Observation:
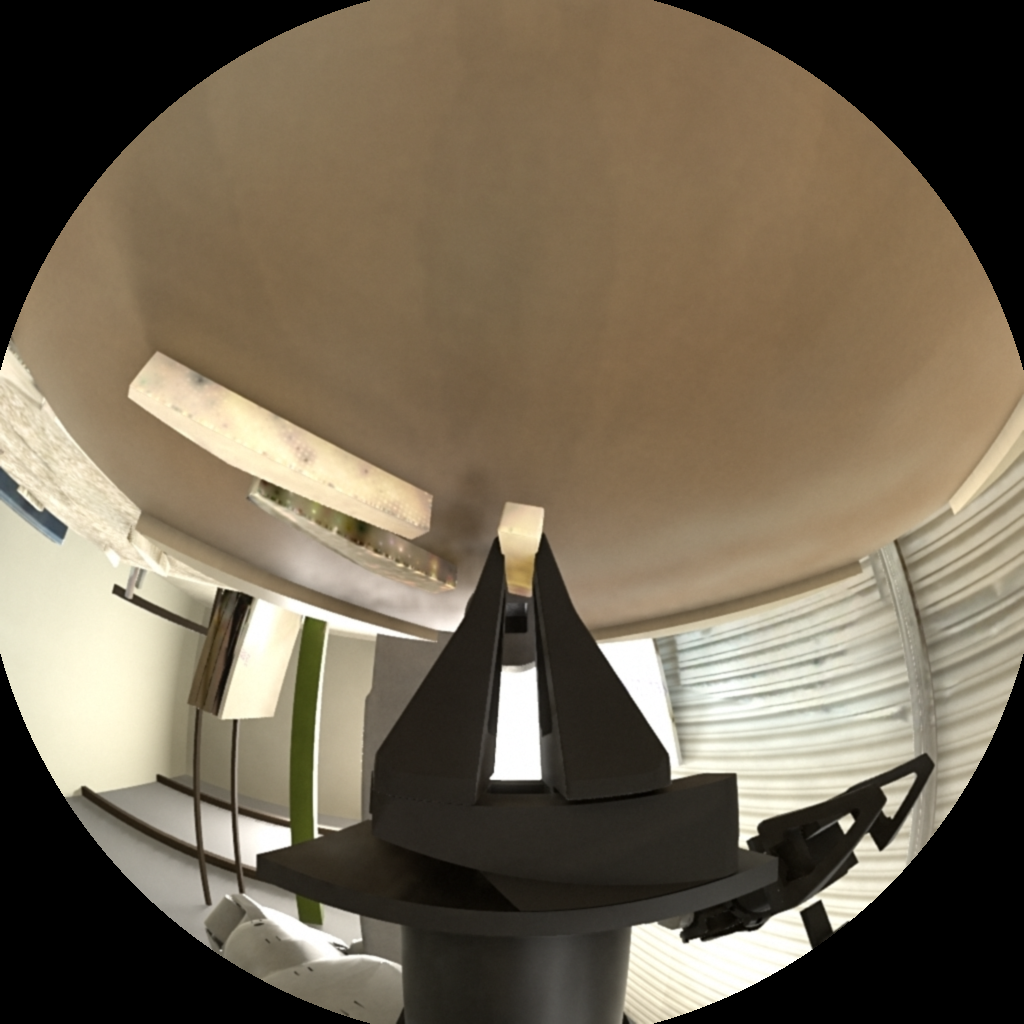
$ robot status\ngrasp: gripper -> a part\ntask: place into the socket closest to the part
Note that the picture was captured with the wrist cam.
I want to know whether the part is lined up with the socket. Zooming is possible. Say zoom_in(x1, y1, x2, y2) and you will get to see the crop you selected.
zoom_in(440, 510, 590, 660)
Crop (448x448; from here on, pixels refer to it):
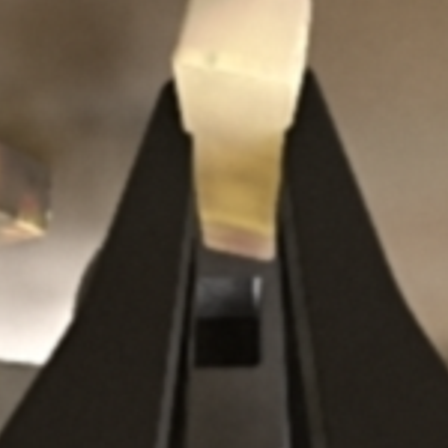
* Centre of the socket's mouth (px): [216, 322]
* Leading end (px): [247, 222]
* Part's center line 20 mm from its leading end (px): [247, 155]
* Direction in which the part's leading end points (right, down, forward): [0.03, 0.55, 0.84]
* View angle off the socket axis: 13°
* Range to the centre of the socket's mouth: 15.7 cm
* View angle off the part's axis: 22°

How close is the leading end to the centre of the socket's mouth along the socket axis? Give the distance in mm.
Can't tell exactly when looking along the axis: roughly 10 to 26 mm. A look from the side would help.
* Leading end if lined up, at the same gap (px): [213, 283]
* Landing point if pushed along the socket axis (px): [245, 268]

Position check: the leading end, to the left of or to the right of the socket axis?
Right

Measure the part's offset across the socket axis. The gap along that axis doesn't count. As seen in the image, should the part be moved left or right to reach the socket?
Left

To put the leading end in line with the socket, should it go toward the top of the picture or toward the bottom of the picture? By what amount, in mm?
Down, 8 mm

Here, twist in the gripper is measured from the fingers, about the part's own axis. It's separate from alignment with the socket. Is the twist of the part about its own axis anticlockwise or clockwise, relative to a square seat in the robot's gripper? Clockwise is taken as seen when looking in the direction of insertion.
Clockwise

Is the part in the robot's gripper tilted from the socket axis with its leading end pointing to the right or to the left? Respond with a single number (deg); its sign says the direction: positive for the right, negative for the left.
1

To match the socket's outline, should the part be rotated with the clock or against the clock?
against

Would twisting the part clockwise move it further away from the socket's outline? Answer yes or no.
Yes

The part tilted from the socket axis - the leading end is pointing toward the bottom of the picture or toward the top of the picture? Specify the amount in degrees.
Down, 3°
